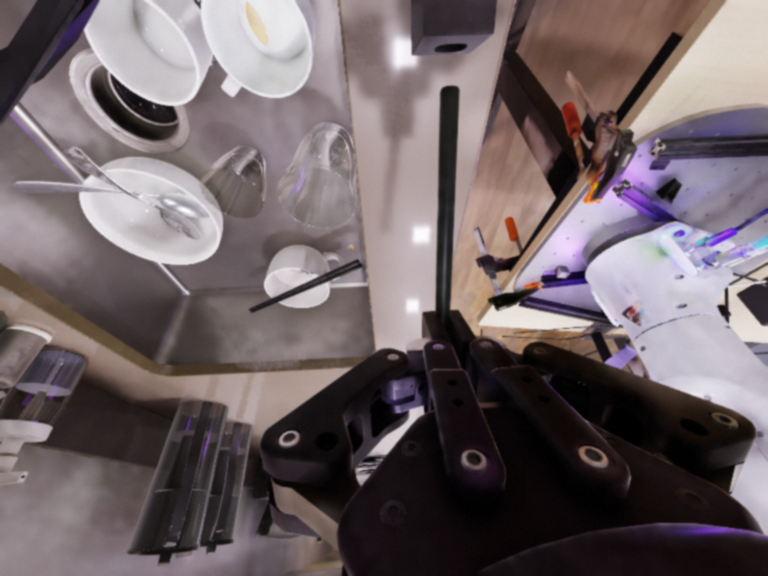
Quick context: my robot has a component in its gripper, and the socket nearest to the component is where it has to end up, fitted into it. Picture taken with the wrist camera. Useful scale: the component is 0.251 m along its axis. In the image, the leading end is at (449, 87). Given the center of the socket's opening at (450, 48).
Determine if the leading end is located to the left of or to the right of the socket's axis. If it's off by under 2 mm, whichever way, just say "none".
none
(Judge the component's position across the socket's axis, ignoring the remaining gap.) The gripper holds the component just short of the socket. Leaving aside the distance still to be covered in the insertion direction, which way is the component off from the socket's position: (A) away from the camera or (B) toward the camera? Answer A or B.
B
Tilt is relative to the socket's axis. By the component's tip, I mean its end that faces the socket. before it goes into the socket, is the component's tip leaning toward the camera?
no
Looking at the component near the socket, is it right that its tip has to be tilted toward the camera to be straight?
Yes
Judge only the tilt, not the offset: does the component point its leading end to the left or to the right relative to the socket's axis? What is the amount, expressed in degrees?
1° left
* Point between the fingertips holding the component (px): (439, 330)
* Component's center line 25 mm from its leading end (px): (447, 154)
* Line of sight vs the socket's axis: 78°
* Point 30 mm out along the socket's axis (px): (447, 130)
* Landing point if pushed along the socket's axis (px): (451, 42)
